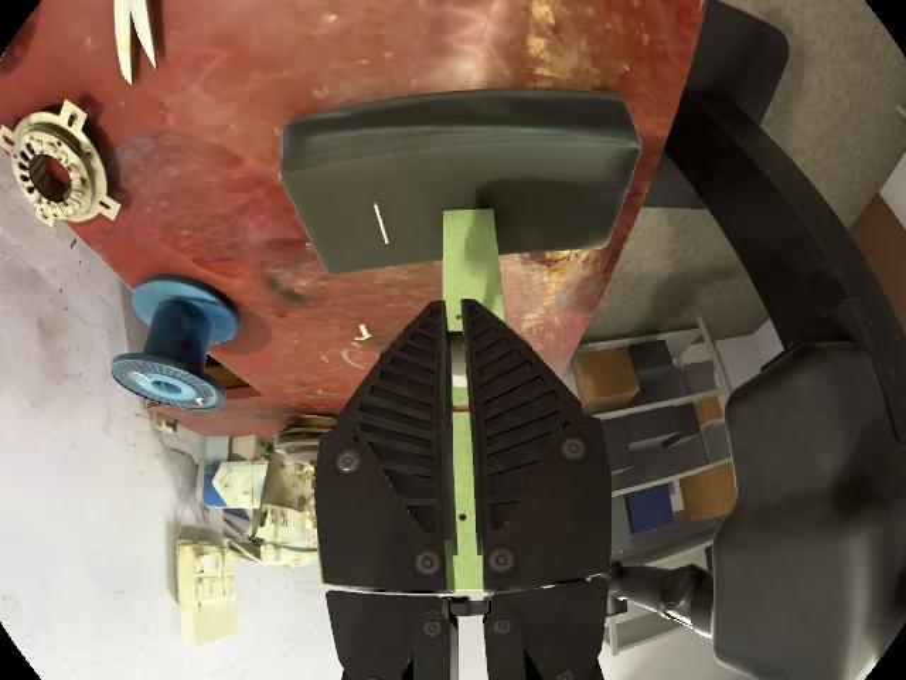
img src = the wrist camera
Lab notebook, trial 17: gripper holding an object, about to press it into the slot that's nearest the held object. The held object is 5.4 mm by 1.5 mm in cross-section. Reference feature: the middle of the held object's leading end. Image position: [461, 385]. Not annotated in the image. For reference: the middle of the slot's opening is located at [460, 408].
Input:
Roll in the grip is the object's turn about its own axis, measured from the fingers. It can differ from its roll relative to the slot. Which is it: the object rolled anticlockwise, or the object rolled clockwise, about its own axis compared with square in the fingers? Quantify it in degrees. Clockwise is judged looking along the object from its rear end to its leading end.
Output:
5° clockwise
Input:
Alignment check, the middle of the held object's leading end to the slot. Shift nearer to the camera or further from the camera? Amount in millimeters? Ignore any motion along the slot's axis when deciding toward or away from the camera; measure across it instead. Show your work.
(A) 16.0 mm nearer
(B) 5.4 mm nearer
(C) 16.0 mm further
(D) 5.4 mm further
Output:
Leading end at [461, 385], slot at [460, 408]
Gap along the axis ≈ 12.2 mm
Pushed straight in, it lands at [462, 396]
Its miss has a component of 12.3 px further from the camera
Scale that way ≈ 2.29 px/mm
Offset = 12.3 / 2.29 = 5.4 mm
=> B
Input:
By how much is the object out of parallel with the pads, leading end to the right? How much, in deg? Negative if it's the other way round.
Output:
0
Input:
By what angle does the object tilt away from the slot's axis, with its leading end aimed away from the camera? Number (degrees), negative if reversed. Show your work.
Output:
If it were straight, the object would be seen about 21° from end-on
It's seen about 27° from end-on
Its rear end leans 27 - 21 = 6° further from the camera, so its leading end points nearer to the camera
=> -6
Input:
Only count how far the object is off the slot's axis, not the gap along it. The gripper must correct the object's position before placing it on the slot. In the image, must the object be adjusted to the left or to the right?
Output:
To the left
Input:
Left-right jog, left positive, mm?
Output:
1.3 mm
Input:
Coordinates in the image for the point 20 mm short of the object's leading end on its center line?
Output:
[458, 358]
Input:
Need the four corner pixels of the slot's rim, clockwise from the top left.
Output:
[452, 405], [468, 405], [468, 411], [452, 412]
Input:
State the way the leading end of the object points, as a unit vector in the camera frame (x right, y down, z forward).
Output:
[0.06, 0.55, 0.83]
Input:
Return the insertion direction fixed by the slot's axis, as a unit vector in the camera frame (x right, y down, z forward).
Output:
[0.06, 0.48, 0.88]
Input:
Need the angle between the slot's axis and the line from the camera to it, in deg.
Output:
18
